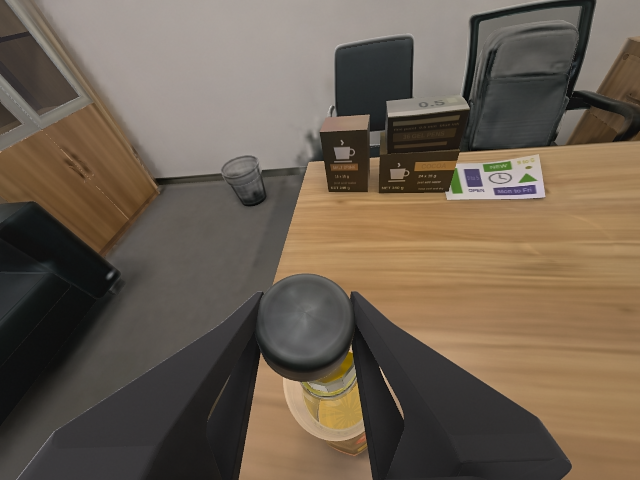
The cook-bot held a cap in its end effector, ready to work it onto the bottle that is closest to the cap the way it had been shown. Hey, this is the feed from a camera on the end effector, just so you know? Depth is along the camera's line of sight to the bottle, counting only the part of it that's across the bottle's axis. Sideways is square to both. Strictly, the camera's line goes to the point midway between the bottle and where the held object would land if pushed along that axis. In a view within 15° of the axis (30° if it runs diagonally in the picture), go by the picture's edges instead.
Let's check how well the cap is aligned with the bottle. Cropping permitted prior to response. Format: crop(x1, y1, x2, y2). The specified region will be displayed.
crop(190, 220, 390, 420)
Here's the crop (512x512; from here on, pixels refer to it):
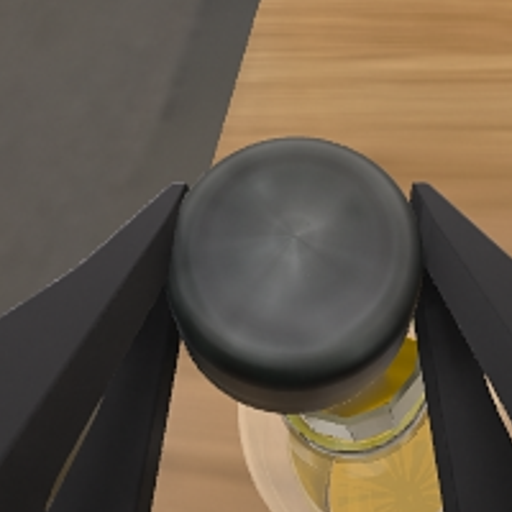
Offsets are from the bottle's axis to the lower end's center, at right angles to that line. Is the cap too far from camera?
No
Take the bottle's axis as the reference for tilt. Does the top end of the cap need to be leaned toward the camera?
No
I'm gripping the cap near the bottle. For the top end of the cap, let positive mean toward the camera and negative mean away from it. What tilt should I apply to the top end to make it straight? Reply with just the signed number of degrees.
-5
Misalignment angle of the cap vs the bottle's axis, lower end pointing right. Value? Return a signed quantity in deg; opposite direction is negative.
-9
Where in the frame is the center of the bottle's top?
(345, 333)
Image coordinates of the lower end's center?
(295, 282)
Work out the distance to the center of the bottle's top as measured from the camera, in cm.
15.4 cm
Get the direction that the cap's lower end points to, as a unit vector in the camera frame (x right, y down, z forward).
[-0.03, 0.67, 0.74]
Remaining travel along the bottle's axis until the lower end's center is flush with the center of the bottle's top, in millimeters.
35.4 mm
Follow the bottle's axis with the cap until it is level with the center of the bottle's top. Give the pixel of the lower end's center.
(326, 349)
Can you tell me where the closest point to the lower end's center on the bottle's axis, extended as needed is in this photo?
(318, 264)
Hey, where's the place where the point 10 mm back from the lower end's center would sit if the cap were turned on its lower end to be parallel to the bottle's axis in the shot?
(284, 258)
